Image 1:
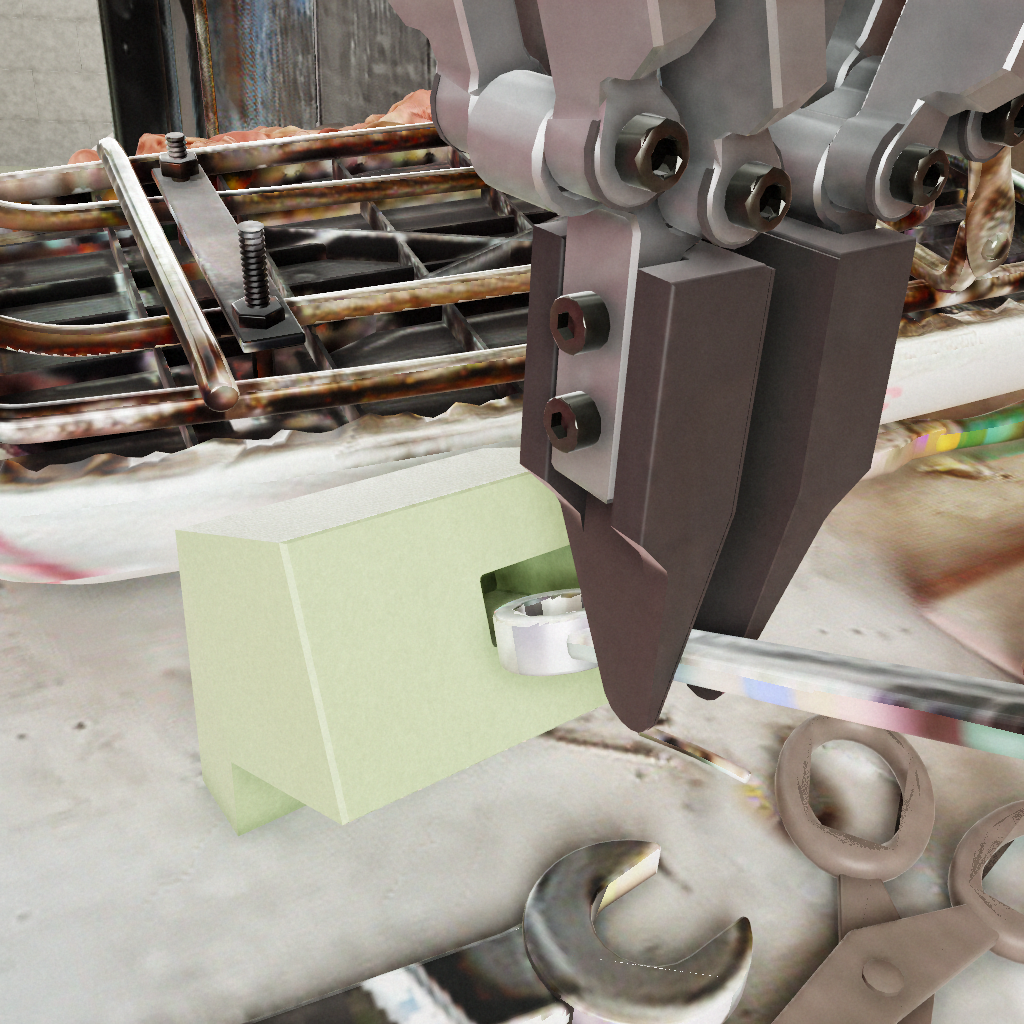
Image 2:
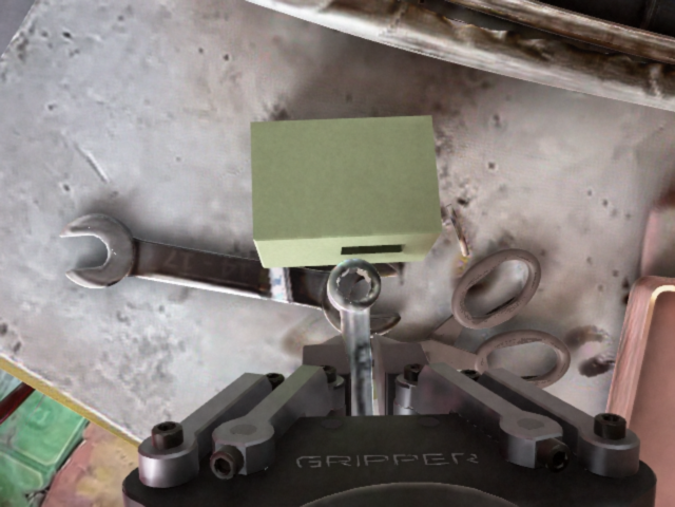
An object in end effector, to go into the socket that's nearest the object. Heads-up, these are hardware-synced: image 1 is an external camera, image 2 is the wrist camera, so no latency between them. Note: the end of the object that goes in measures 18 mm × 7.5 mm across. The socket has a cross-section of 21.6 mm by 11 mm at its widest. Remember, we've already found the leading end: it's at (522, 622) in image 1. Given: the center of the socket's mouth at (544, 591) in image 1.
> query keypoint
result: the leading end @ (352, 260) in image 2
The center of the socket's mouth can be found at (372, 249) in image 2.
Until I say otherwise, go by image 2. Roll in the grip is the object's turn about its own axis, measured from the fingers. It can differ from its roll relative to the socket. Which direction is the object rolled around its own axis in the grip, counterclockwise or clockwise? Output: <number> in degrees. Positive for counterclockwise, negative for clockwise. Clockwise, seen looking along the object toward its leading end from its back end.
-3
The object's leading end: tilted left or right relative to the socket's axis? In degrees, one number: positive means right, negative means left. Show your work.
Leading end at (352, 260)
30 mm back along its center line: (358, 348)
If it were straight, that would be at (358, 348)
The difference has a component of 0.1 px left
At about 3.01 px/mm, that's 0.1 / 3.01 = 0.0 mm
Its back end leans asin(0.0 / 30) = 0° that way
Answer: 0
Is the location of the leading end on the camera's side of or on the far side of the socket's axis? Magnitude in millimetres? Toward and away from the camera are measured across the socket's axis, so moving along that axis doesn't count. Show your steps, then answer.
Image 2: leading end at (352, 260), socket at (372, 249)
Image 1: leading end at (522, 622), socket at (544, 591)
Let g be the gap along the axis, d the offset away from image 2's camera, and s the offset to the right in image 2
s ≈ -7.0 mm
In image 2 it looks 3.3 mm out along the axis: 0.97 g + 0.24 d = 3.3
In image 1 it looks 4.9 mm across the axis (down is positive): 0.89 d - 0.47 s = 4.9
Solving: g = 3.0 mm, d = 1.8 mm
Answer: Far side, 1.8 mm
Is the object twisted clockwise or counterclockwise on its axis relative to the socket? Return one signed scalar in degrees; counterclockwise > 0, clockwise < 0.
-3
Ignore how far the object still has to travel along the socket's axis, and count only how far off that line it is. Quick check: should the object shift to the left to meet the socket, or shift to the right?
It should shift to the right.
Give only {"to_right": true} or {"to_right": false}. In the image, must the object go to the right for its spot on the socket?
{"to_right": true}
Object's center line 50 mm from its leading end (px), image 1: (797, 673)
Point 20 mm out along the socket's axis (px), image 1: (633, 604)
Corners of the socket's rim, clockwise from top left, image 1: (478, 575), (591, 537), (603, 605), (493, 648)
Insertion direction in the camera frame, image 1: [-0.58, -0.03, 0.81]
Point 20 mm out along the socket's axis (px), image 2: (376, 307)
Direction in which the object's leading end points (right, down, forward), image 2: [-0.05, -0.97, 0.24]
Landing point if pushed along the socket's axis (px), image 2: (352, 252)
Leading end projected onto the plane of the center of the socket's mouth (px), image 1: (510, 620)
